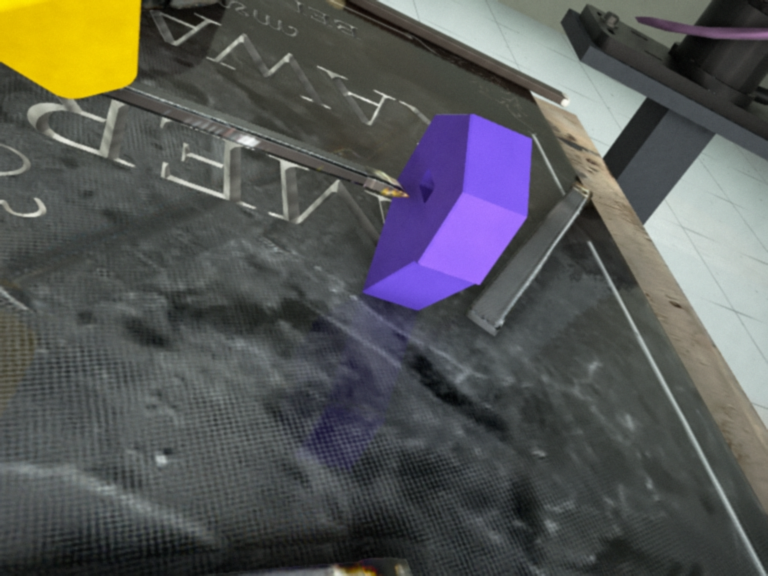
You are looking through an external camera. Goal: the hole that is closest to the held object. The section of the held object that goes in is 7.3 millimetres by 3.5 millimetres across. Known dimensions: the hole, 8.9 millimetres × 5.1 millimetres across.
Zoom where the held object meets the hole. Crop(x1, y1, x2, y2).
crop(270, 70, 460, 260)
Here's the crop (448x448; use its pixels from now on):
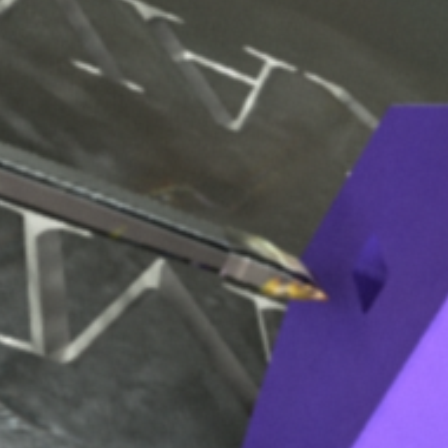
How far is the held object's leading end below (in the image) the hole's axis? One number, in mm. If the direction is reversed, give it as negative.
+3.0
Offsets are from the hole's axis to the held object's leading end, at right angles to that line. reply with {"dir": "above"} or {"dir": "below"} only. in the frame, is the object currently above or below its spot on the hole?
{"dir": "below"}
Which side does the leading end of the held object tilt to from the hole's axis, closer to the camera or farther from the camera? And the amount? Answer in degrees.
0.8° farther
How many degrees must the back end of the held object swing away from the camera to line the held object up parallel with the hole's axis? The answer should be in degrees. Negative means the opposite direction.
+0.8
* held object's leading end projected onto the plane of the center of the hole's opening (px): (360, 301)
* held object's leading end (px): (319, 286)
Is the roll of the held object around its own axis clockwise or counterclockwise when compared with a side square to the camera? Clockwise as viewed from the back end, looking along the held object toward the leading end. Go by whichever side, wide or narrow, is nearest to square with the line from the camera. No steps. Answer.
clockwise
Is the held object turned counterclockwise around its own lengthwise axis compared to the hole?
yes
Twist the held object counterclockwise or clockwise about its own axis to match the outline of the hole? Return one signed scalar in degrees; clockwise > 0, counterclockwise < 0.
+10.1
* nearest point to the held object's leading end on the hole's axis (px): (329, 257)
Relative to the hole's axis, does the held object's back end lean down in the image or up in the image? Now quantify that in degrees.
0.6° down
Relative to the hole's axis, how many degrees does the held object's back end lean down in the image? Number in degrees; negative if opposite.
+0.6
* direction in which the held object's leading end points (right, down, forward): [0.88, 0.27, 0.38]
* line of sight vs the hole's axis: 67.7°
